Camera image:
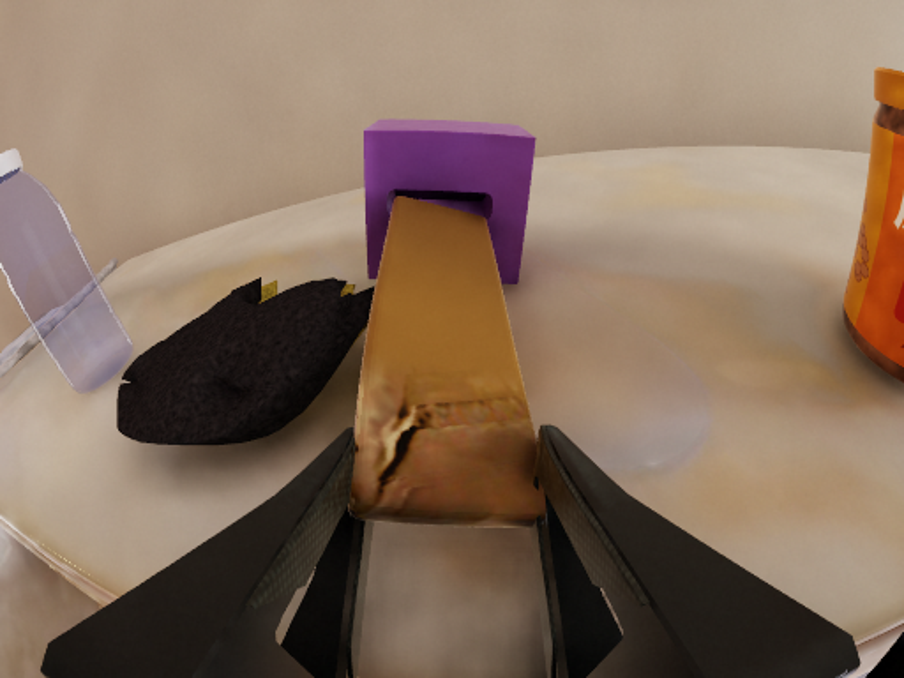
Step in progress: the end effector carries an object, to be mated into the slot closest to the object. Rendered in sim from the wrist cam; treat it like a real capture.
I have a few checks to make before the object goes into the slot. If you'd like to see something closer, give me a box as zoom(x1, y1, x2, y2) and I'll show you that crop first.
zoom(210, 150, 650, 590)
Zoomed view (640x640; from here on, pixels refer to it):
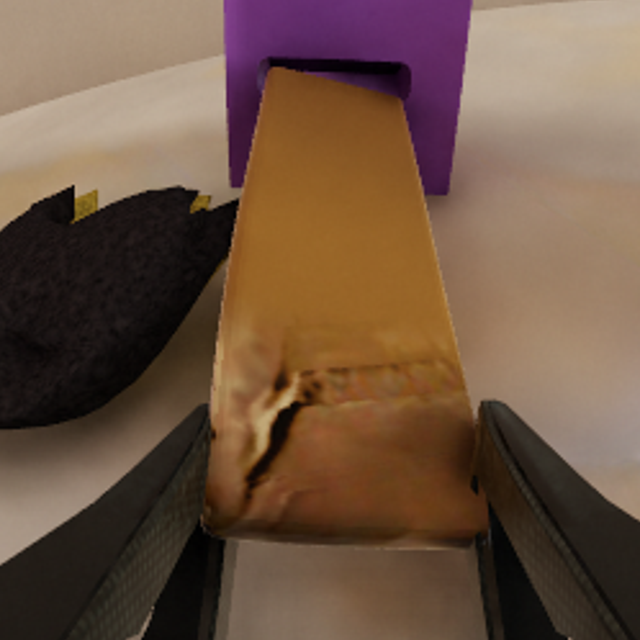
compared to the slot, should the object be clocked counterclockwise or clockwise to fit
counterclockwise
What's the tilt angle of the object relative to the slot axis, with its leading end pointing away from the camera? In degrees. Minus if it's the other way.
-7
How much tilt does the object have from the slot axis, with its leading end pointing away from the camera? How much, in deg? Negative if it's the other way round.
-7
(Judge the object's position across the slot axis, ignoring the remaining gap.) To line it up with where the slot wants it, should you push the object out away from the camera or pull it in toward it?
Pull in
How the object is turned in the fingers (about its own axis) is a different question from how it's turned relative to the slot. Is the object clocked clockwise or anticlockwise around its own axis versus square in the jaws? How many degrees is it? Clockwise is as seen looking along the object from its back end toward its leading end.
17° clockwise
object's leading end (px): (334, 90)
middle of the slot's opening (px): (334, 79)
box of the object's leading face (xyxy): [268, 65, 398, 115]
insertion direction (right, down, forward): [-0.02, -0.57, 0.82]
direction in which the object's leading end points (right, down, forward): [-0.04, -0.67, 0.74]
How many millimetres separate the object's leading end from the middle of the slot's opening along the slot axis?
Unclear from this far: roughly 0 to 18 mm. A closer look would help.
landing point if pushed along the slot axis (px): (334, 88)
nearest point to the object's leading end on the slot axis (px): (334, 81)
